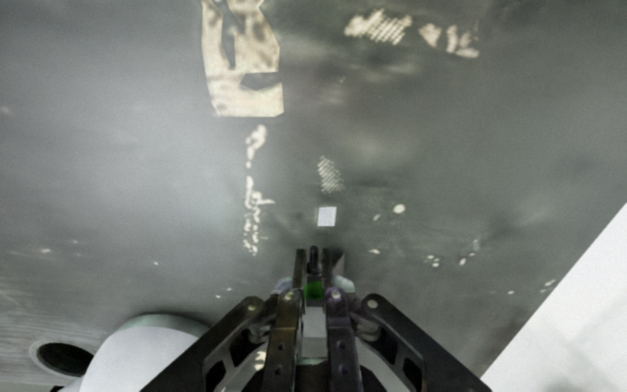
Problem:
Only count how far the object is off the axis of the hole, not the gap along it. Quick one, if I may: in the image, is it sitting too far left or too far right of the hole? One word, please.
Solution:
left

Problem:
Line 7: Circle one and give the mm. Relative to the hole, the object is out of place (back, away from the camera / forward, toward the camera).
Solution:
Back, away from the camera, 2 mm

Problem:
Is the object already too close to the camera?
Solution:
No

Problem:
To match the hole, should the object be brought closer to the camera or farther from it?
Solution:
Closer

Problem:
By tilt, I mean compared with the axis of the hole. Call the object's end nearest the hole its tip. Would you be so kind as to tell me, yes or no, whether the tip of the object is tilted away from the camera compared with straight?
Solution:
No

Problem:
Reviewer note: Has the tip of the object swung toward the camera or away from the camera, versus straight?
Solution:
The tip has swung 4.1° toward the camera.
